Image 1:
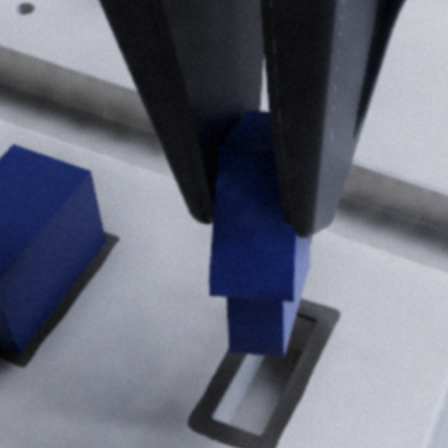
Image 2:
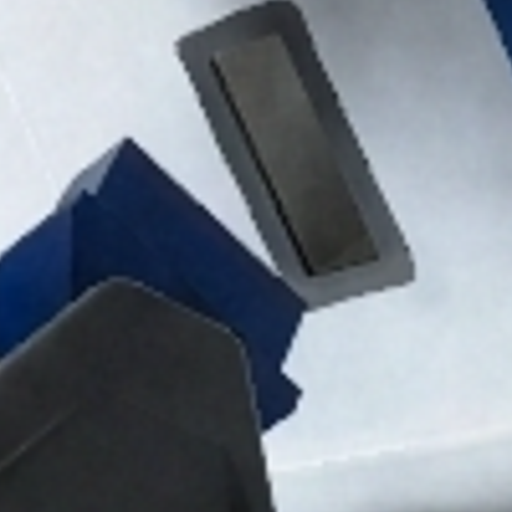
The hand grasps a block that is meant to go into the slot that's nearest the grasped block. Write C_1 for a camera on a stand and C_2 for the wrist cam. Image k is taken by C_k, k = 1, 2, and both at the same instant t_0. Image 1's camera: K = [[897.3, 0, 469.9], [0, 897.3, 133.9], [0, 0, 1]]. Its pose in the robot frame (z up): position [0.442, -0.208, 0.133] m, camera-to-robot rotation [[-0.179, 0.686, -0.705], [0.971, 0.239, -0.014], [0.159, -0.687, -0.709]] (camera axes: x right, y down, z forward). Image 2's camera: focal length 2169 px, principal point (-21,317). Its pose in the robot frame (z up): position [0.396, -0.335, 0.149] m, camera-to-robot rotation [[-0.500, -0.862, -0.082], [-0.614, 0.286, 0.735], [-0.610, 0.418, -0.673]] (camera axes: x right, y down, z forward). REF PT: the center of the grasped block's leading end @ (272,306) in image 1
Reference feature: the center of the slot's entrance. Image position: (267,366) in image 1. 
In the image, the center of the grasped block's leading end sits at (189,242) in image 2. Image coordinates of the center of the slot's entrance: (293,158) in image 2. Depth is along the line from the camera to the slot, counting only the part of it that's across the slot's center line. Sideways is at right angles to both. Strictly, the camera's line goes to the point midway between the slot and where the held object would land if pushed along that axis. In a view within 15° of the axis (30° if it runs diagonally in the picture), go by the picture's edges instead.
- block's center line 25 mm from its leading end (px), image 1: (268,136)
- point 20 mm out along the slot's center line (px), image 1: (267,286)
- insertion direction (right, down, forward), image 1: [-0.16, 0.69, 0.71]
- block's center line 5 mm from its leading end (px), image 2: (169,283)
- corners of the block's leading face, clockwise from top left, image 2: (70,179), (127,134), (309,304), (248,343)
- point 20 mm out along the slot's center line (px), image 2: (149,261)
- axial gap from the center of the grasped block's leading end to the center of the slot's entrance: 15 mm
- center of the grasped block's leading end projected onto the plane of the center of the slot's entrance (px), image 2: (292,167)
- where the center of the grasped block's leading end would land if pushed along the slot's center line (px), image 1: (272,363)
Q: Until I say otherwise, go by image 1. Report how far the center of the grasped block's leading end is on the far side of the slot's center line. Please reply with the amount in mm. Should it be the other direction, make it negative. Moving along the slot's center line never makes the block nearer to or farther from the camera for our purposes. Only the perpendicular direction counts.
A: 0
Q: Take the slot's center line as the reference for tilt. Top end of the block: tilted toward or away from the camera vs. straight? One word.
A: away
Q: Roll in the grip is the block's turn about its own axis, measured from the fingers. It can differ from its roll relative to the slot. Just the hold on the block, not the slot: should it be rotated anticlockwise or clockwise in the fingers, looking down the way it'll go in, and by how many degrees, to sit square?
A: Clockwise, 6.2°
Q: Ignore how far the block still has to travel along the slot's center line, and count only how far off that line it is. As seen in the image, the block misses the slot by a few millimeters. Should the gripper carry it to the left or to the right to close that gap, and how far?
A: To the left, 1 mm
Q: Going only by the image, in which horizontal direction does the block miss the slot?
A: Rightward
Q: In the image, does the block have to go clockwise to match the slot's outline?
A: Yes.
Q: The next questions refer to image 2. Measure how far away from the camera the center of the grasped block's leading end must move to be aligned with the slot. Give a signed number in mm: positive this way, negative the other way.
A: -1
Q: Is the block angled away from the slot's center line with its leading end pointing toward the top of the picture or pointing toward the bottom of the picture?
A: up
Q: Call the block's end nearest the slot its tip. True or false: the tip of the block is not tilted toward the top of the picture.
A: False
